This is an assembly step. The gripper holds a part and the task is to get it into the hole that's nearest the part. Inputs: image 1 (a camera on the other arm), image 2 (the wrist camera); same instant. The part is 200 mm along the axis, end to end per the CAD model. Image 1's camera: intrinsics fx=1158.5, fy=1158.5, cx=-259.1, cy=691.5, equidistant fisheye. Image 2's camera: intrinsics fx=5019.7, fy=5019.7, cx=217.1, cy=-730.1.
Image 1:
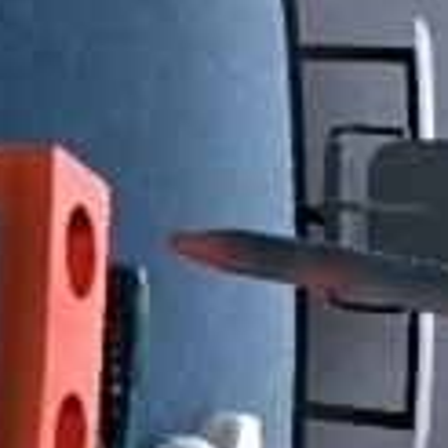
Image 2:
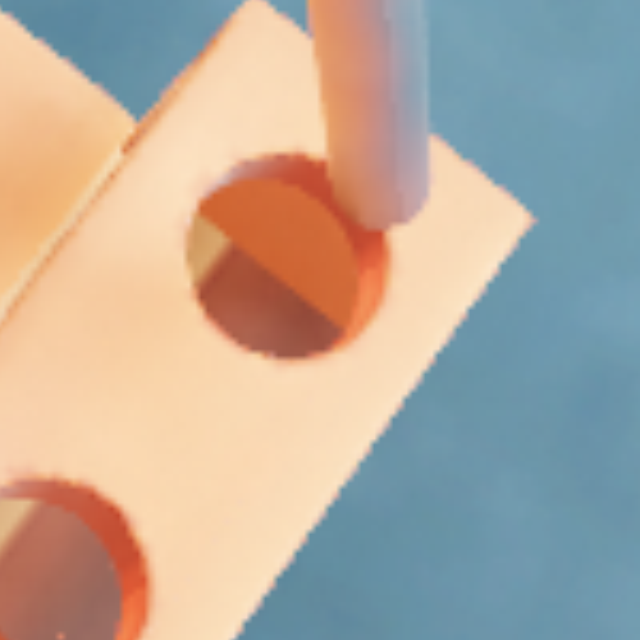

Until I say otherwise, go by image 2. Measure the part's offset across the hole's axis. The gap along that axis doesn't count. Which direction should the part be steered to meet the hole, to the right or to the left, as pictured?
It should be steered to the left.
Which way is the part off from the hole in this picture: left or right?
right
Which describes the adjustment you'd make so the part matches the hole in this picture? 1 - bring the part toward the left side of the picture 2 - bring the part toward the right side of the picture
1
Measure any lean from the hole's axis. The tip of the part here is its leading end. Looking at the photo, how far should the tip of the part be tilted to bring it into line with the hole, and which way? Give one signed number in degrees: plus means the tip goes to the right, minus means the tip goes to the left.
-15°
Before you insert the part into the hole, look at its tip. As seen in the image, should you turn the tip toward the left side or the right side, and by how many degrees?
The left side, 15 degrees
